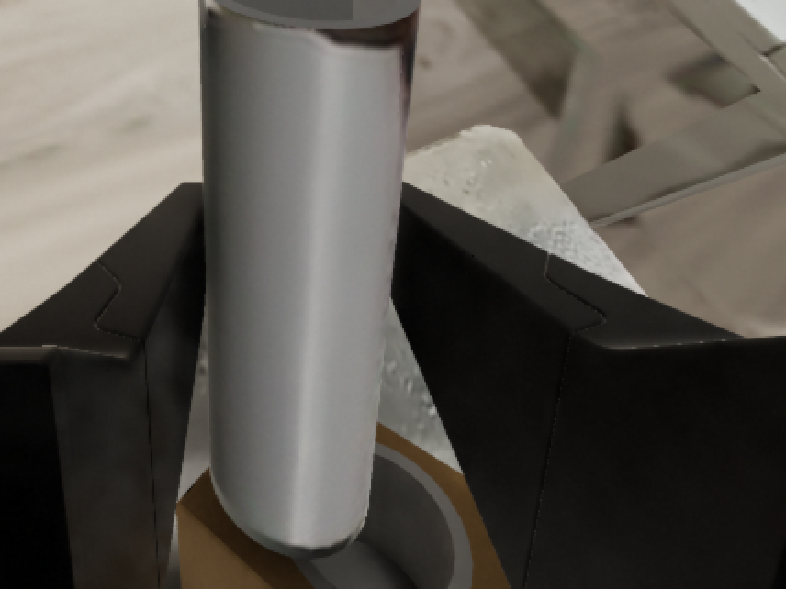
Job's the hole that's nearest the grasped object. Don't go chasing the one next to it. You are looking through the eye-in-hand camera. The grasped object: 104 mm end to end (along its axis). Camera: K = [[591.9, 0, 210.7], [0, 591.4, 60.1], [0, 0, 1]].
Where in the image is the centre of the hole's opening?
(367, 520)

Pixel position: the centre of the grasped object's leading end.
(285, 477)

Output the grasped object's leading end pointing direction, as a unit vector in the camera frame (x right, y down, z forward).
[0.02, 0.94, 0.33]

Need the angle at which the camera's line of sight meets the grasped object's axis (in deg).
35.6°

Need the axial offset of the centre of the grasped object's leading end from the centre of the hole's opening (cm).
1.0 cm

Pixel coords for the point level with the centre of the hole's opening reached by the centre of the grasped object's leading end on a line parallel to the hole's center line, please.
(285, 511)

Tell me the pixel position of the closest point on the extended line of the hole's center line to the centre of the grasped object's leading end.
(370, 486)

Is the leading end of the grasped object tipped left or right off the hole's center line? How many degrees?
left, 0.6°
